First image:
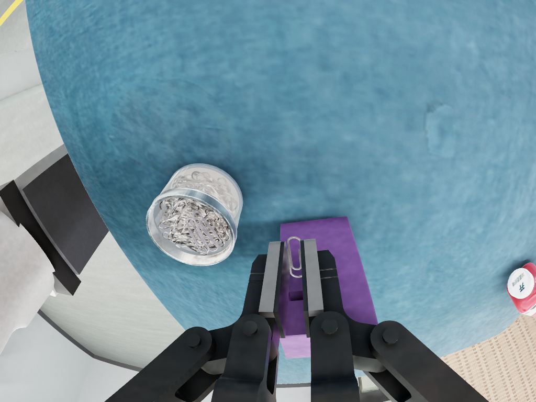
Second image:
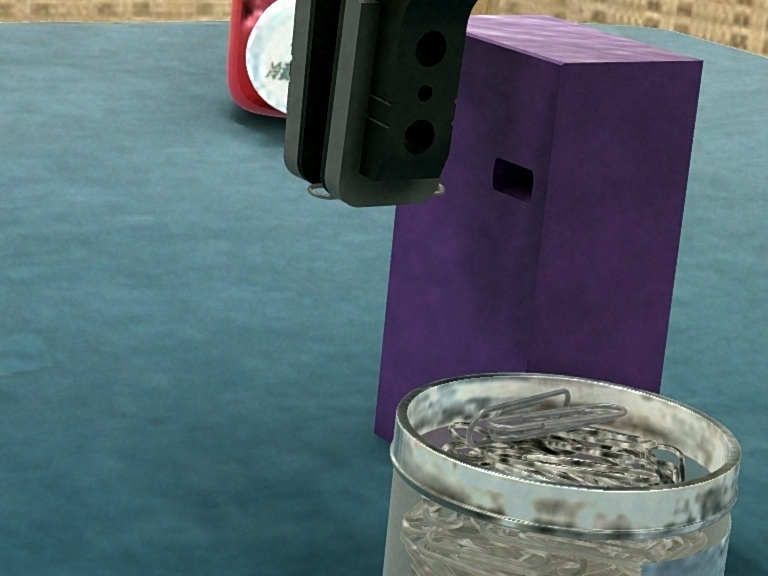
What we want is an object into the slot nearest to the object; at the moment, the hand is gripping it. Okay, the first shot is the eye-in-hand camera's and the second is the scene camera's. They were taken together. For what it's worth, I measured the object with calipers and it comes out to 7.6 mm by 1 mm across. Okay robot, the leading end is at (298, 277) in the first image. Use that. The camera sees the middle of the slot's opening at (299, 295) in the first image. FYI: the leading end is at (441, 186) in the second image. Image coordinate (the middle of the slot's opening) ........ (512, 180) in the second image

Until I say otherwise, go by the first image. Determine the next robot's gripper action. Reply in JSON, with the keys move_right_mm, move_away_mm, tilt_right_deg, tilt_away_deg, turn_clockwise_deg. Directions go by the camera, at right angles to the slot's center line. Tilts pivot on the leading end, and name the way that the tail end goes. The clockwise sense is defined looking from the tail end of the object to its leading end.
{"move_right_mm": -0.6, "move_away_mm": -0.6, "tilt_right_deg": 0, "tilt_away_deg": 0, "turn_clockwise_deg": -8}
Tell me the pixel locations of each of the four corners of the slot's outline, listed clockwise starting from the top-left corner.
(287, 291), (310, 289), (311, 299), (287, 301)
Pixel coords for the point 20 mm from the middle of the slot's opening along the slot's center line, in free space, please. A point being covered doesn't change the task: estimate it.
(296, 273)
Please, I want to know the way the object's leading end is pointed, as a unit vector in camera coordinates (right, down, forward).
[0.16, 0.82, 0.55]
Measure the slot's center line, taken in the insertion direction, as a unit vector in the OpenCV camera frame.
[0.17, 0.82, 0.55]
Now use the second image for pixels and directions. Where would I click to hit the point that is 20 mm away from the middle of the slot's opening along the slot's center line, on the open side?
(427, 184)
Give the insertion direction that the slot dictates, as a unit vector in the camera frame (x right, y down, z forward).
[0.84, -0.07, 0.54]
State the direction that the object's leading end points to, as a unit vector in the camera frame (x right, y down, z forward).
[0.84, -0.07, 0.54]
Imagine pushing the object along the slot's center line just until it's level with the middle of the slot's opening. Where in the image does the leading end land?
(510, 182)
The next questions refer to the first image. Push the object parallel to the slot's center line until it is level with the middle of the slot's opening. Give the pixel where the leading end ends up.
(300, 294)
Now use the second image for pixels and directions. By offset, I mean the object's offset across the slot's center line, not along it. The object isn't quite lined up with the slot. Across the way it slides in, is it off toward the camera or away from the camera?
away
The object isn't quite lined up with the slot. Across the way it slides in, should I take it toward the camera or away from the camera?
toward
